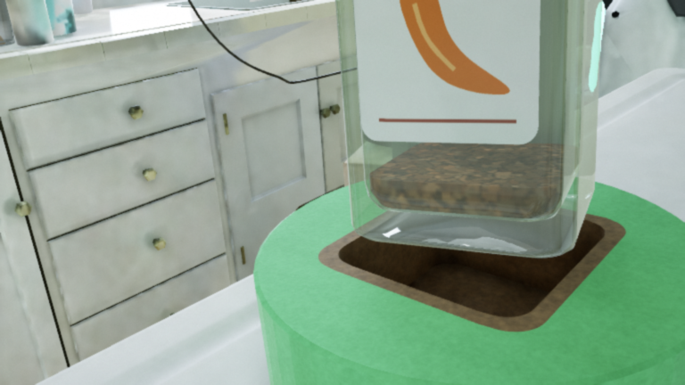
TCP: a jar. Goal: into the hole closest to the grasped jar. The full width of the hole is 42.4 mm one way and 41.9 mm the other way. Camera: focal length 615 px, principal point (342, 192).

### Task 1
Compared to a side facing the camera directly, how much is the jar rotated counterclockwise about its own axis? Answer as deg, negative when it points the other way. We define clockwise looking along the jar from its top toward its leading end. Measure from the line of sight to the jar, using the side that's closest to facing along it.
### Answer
-14.8
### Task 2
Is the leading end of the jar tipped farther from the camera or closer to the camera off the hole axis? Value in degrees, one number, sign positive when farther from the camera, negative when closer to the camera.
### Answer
-6.6
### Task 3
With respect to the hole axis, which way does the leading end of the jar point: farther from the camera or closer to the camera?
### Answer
closer
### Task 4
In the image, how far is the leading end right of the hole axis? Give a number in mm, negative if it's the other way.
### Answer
1
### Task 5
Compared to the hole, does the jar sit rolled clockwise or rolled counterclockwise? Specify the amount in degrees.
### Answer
15.3° counterclockwise
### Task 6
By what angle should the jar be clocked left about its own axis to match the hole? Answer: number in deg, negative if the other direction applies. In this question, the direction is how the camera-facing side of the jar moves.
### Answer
15.3
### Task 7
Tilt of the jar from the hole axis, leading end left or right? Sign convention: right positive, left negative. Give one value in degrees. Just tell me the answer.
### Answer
0.8
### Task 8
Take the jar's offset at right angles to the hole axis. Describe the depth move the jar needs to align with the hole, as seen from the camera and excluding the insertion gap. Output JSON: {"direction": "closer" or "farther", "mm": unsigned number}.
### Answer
{"direction": "closer", "mm": 1}
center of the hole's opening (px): (471, 241)
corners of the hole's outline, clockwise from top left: (326, 256), (441, 187), (613, 226), (518, 325)
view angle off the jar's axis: 71.3°
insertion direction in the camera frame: [0.08, 0.92, 0.38]
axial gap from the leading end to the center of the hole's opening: 5 mm
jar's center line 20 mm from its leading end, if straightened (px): (478, 123)
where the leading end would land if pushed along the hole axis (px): (478, 238)
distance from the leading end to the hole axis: 2 mm
